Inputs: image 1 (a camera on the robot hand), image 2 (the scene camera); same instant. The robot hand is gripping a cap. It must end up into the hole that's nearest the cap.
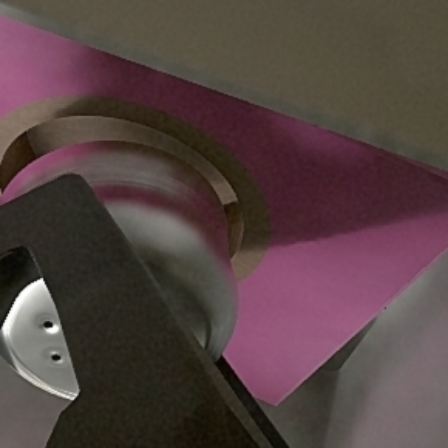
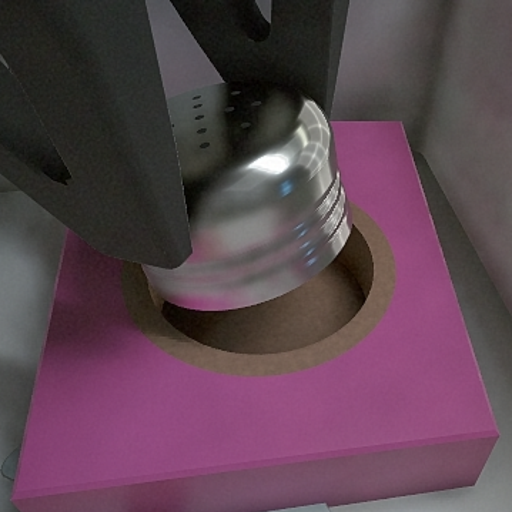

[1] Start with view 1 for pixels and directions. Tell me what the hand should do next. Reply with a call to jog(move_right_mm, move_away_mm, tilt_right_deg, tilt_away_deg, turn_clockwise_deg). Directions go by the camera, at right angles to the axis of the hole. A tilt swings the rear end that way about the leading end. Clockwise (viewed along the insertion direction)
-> jog(-0.1, 1.9, -12, 14, 0)
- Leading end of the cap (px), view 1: (109, 233)
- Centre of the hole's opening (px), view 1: (118, 206)
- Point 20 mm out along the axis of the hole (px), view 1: (80, 313)
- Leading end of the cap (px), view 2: (251, 237)
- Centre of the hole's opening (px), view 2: (264, 263)
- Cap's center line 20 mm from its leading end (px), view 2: (203, 125)
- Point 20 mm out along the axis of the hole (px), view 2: (259, 171)
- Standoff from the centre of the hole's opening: 7 mm
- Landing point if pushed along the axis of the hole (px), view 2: (253, 265)
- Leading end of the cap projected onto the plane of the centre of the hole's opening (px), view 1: (121, 199)

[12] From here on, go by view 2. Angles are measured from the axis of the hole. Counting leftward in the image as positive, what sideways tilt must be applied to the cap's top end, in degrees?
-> -15°

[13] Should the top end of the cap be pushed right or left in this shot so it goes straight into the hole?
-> Right.
